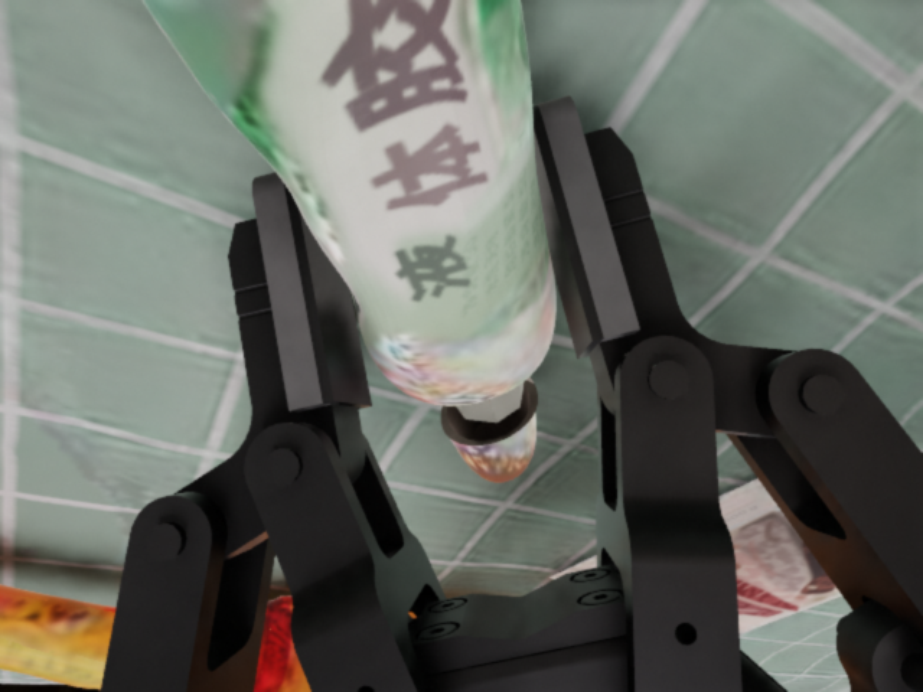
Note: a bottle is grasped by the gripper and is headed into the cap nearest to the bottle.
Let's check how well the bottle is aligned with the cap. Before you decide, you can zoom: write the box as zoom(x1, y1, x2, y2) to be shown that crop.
zoom(290, 70, 770, 550)
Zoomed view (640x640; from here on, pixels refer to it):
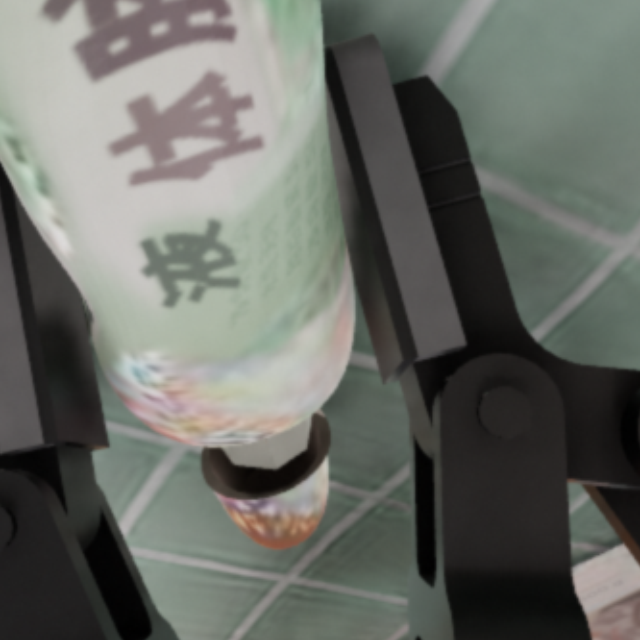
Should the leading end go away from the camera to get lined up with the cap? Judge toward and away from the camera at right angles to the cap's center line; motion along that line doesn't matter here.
No
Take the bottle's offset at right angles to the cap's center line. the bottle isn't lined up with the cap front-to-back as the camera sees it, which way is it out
back, away from the camera
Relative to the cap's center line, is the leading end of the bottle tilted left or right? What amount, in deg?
0°
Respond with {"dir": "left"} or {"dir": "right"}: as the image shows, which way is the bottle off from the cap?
{"dir": "right"}
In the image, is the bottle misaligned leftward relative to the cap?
No
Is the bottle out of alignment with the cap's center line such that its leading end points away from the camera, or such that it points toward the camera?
Away
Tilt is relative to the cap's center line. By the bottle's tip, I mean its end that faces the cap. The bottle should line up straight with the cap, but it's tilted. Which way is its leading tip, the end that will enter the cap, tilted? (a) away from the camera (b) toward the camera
a
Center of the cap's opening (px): (263, 446)
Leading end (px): (265, 421)
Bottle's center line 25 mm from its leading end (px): (233, 334)
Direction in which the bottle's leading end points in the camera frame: [0.22, 0.55, 0.81]
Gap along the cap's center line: 3 mm
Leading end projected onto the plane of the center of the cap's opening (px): (269, 432)
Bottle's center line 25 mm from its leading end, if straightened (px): (226, 316)
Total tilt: 9°
